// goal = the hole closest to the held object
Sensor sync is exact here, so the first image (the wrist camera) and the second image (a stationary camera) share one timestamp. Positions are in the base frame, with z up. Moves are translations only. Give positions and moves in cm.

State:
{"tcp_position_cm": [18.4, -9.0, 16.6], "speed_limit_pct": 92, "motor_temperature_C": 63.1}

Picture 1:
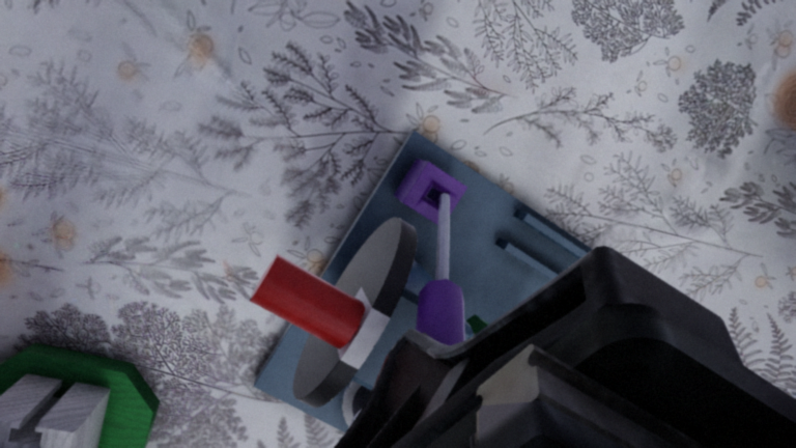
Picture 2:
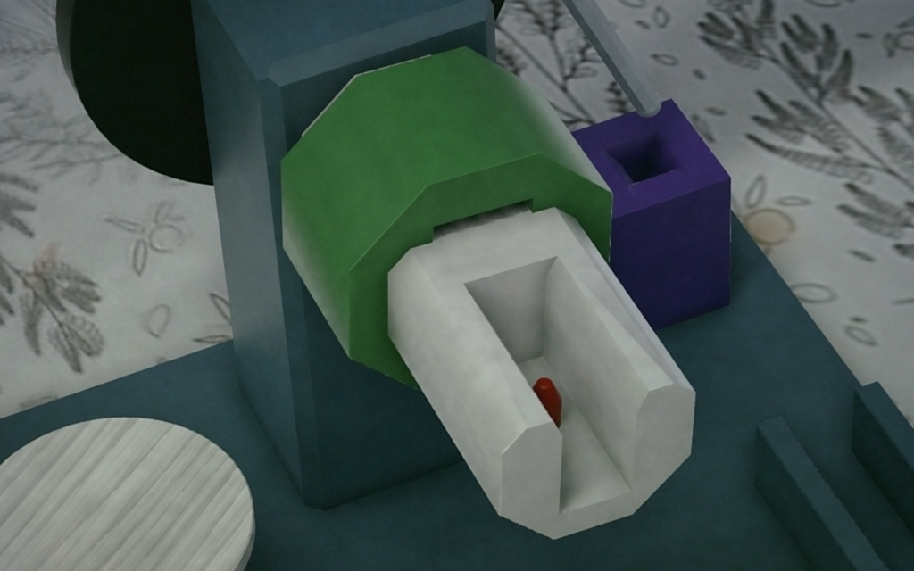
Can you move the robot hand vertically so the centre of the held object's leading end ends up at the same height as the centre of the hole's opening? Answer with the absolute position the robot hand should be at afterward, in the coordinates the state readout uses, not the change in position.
[18.4, -9.0, 15.4]
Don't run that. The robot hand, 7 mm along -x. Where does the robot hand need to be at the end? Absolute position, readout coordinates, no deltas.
[17.7, -9.0, 16.6]
